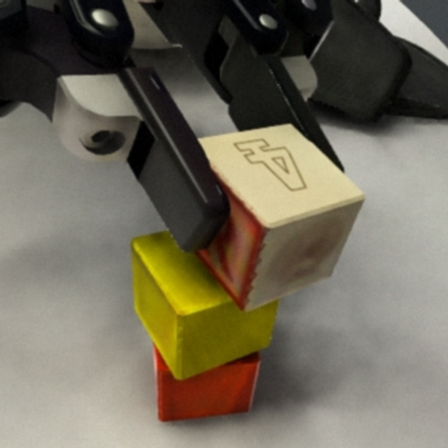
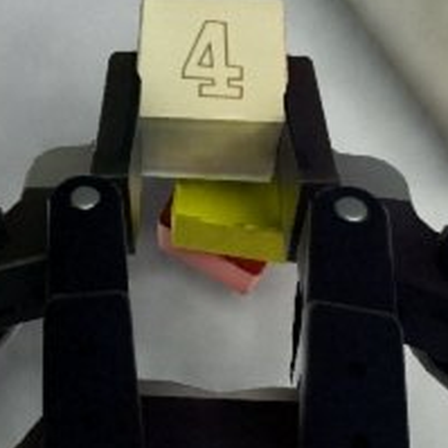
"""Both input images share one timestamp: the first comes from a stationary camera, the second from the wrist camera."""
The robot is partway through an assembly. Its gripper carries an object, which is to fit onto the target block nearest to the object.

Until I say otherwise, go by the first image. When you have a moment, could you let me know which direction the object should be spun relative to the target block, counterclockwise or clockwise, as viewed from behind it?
Clockwise
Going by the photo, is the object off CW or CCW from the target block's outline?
It's off 6° CCW.
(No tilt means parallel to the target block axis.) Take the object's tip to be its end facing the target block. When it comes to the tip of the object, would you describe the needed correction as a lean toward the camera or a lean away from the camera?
Toward
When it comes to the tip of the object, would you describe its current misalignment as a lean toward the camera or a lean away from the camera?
Away
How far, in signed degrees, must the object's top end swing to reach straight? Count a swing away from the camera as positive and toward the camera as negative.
+4°
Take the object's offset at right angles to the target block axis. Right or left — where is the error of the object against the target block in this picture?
Right
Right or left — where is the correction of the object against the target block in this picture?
Left
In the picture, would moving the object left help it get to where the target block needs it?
Yes
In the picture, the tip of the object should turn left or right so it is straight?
right
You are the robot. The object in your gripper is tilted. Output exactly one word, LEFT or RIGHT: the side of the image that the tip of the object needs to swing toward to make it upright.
RIGHT
